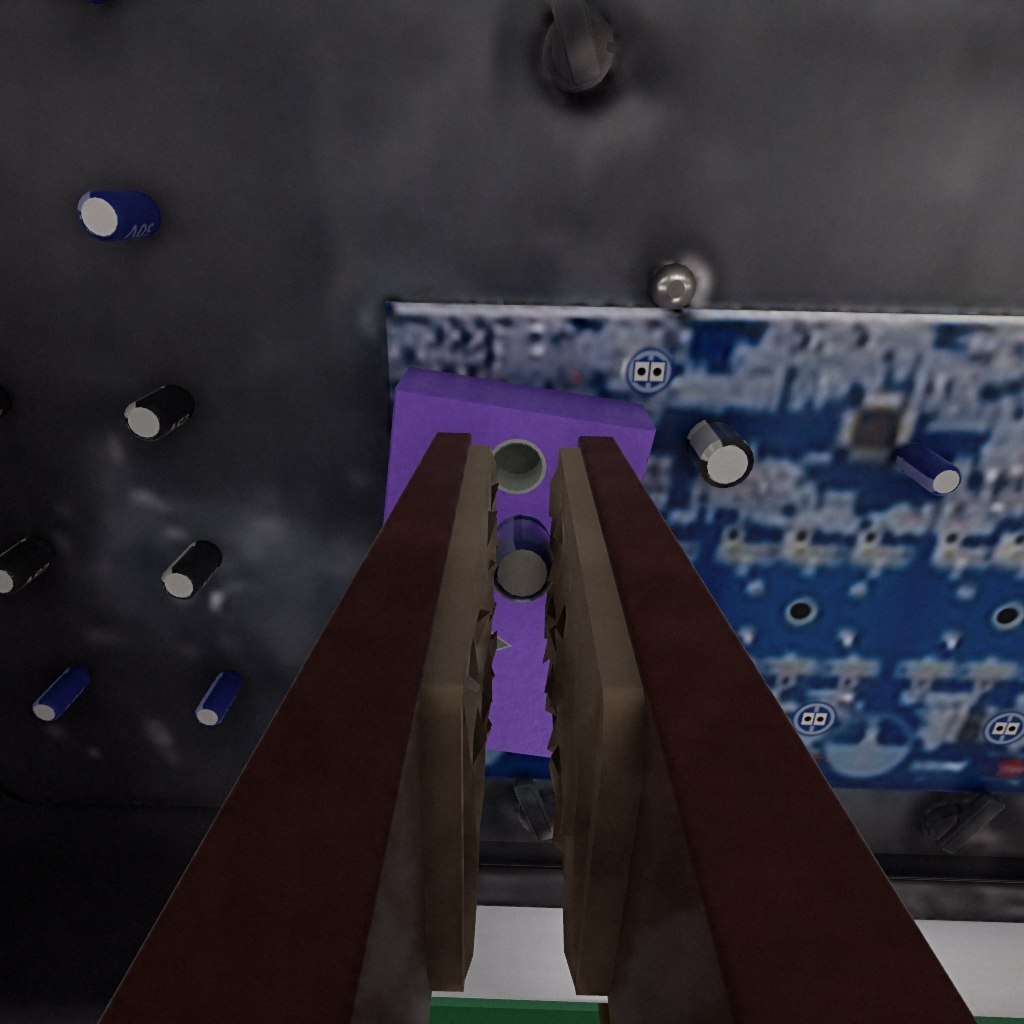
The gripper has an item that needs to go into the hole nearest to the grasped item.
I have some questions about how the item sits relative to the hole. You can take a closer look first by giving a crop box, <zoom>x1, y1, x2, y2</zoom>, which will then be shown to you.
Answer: <zoom>340, 290, 650, 600</zoom>
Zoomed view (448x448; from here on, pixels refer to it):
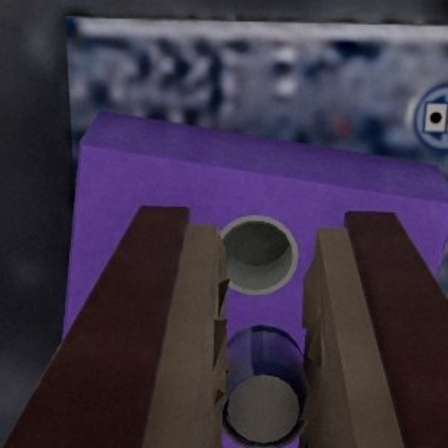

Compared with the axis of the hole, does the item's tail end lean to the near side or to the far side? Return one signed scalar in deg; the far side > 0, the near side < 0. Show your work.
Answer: Leading end at [261, 362]
10 mm back along its center line: [263, 404]
If it were straight, that would be at [260, 431]
The difference has a component of 25.7 px to the near side
At about 13.14 px/mm, that's 25.7 / 13.14 = 2.0 mm
Its tail end leans asin(2.0 / 10) = 12° that way, so its leading end points to the far side
Answer: -12

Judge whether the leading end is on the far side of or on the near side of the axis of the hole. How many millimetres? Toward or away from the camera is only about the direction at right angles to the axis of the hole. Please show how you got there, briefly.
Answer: Leading end at [261, 362], hole at [255, 255]
Gap along the axis ≈ 26.4 mm
Pushed straight in, it lands at [264, 240]
Its miss has a component of 16.0 px to the near side
Scale that way ≈ 9.41 px/mm
Offset = 16.0 / 9.41 = 1.7 mm
Answer: near side, 1.7 mm

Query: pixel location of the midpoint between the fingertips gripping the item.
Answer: [262, 368]

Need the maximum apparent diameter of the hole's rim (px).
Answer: 75 px

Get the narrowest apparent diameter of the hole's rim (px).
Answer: 69 px

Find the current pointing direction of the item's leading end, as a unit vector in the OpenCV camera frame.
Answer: [0.00, -0.24, 0.97]

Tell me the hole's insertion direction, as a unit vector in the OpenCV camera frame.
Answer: [0.02, -0.42, 0.91]

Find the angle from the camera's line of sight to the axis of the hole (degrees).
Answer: 21°

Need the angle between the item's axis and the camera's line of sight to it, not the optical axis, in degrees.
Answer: 16°

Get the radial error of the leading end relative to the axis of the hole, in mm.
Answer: 1.9 mm
